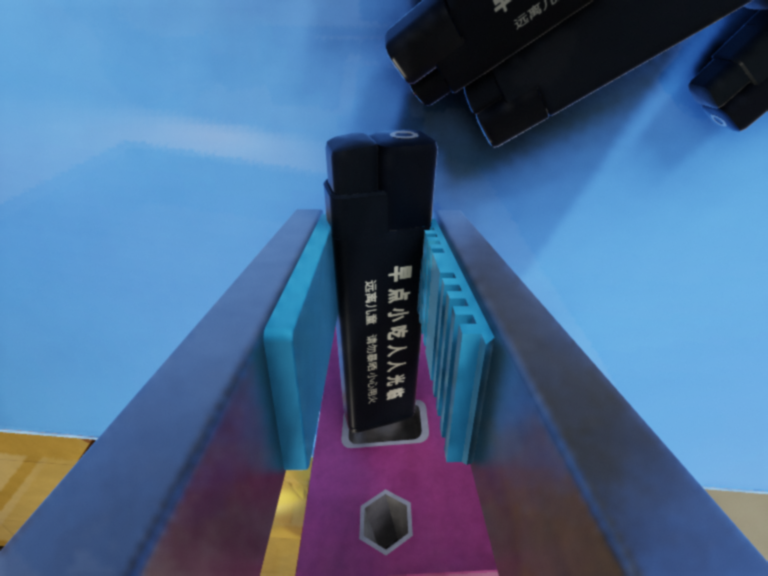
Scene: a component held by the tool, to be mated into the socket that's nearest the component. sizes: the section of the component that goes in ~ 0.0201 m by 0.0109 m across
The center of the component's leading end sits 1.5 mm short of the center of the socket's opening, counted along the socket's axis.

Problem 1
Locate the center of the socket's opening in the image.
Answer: (384, 422)
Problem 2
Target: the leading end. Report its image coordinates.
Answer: (378, 412)
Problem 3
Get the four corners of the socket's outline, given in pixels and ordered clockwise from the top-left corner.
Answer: (350, 408), (418, 402), (422, 438), (347, 444)
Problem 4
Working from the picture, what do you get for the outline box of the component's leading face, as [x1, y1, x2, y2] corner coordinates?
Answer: [342, 390, 416, 436]
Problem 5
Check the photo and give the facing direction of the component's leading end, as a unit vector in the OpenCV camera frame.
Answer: [-0.01, 0.81, 0.58]
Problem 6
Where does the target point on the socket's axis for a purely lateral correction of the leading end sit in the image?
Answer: (384, 419)
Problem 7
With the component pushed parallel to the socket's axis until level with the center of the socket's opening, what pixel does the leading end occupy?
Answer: (379, 415)
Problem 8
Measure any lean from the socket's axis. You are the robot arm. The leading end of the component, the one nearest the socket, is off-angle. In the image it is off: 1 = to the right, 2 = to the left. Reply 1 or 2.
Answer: 2
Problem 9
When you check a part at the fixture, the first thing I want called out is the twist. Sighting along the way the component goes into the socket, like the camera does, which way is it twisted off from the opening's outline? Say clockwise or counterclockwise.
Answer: counterclockwise
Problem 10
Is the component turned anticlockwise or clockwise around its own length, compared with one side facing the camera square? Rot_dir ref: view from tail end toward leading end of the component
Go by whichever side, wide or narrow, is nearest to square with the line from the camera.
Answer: Anticlockwise
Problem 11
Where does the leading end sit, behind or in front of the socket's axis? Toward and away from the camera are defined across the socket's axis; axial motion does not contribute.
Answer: Behind
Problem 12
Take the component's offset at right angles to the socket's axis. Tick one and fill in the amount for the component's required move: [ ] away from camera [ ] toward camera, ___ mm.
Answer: Toward camera, 3 mm
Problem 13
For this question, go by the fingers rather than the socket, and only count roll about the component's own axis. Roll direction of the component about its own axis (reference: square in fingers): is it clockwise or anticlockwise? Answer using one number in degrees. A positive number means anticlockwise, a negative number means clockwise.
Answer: 16
